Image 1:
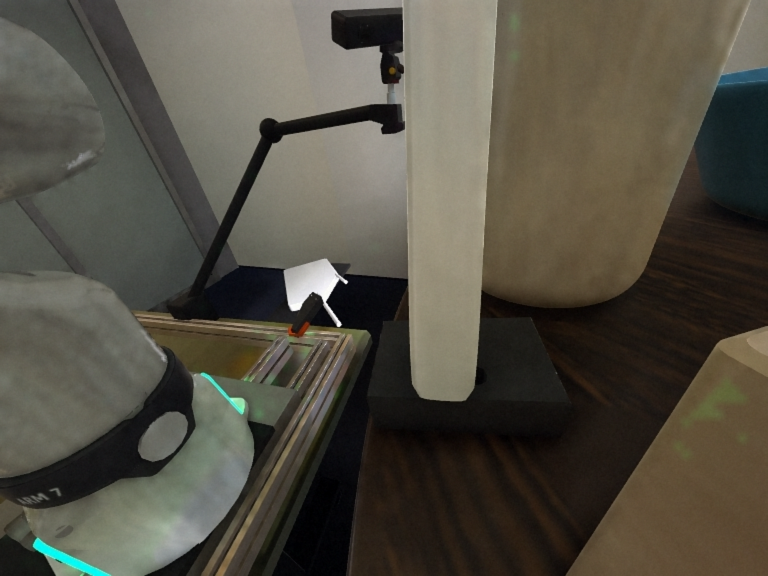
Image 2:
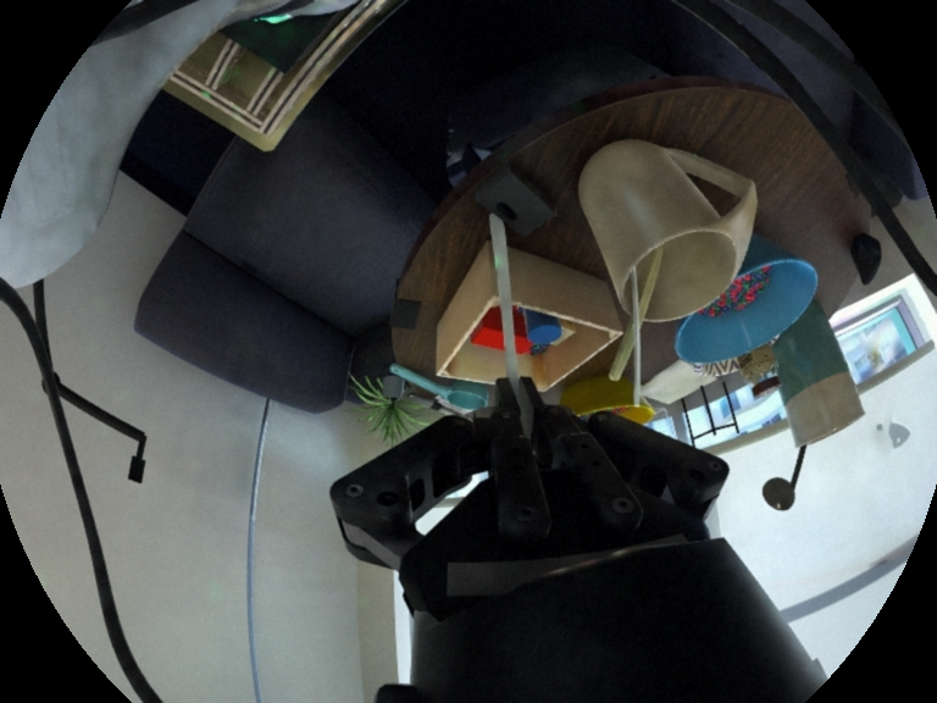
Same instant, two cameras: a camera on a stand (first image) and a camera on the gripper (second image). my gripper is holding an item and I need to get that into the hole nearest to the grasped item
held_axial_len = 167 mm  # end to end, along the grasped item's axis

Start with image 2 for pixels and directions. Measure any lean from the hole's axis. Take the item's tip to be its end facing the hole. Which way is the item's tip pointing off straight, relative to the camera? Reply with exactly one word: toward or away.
toward
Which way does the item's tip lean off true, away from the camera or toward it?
Toward
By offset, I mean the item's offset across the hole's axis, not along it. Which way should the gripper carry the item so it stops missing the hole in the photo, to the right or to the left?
It should carry it to the right.
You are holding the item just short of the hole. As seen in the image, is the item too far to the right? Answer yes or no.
No
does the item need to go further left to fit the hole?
no
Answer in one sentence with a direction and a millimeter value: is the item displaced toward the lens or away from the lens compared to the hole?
It is displaced 3 mm away from the lens.
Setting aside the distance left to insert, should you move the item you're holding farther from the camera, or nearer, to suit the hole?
Nearer
